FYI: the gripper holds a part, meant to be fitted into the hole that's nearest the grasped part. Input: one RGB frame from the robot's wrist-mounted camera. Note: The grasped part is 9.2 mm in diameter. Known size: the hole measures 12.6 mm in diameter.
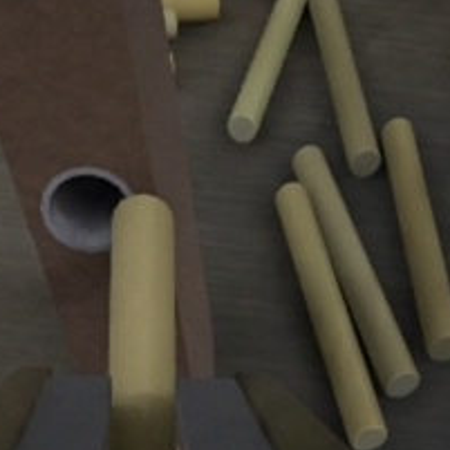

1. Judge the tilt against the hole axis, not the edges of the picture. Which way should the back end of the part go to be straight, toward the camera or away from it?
Toward the camera, by 4°.
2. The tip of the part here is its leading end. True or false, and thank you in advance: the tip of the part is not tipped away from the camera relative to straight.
True
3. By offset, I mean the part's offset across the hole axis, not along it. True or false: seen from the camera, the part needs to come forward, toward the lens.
False
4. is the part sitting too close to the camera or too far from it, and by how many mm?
too close to the camera, 1.0 mm
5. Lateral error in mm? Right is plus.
8.3 mm
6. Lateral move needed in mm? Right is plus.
-8.3 mm
